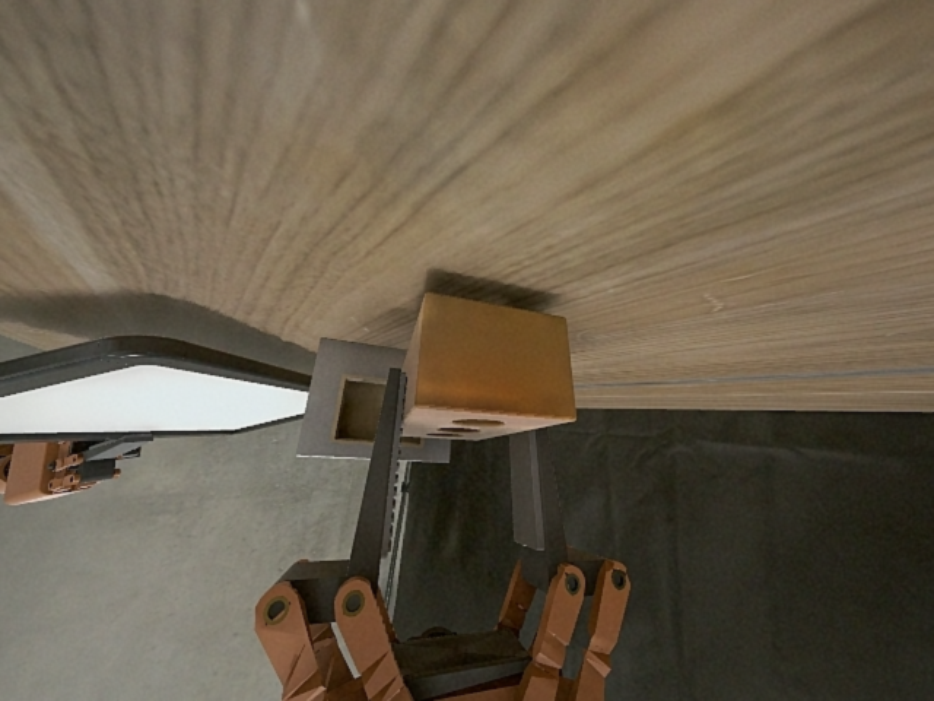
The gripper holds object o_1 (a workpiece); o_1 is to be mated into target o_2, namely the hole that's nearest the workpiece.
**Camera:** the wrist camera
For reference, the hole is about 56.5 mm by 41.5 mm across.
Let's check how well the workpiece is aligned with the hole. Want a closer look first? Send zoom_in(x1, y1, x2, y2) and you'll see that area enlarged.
zoom_in(300, 250, 580, 530)
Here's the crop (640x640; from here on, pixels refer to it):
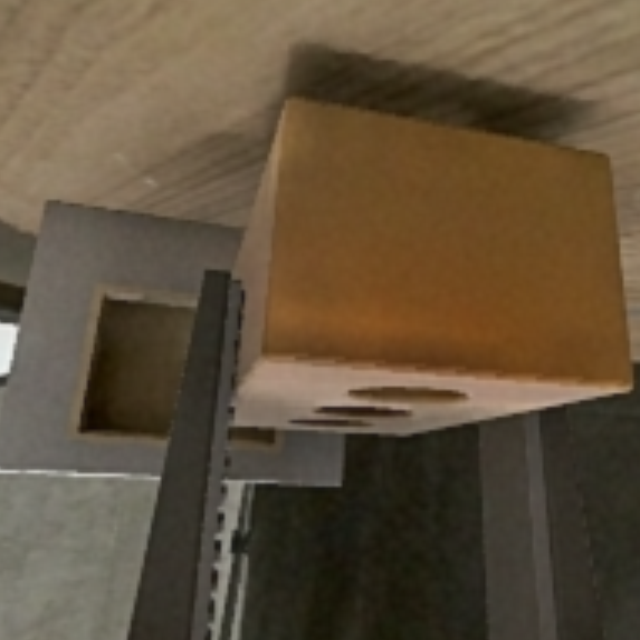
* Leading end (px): (317, 359)
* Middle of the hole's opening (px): (189, 369)
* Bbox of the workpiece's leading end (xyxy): [211, 284, 409, 435]
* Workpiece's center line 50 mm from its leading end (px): (366, 320)
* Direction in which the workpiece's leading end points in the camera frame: [-0.29, 0.34, 0.90]

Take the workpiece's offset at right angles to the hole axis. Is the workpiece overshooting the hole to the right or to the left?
right

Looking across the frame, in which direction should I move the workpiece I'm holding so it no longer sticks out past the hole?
To the left.

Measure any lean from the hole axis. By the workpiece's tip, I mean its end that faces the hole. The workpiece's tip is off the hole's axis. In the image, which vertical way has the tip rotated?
Down

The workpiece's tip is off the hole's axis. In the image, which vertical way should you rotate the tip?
Up

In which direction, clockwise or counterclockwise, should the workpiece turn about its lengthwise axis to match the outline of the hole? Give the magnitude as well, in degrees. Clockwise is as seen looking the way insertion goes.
Clockwise, 1 degree

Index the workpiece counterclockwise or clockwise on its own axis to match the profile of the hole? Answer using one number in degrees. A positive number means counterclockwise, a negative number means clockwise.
-1

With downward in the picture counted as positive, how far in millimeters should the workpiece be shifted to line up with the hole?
+2 mm

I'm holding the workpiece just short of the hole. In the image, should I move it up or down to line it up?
down
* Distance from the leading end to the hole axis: 33 mm
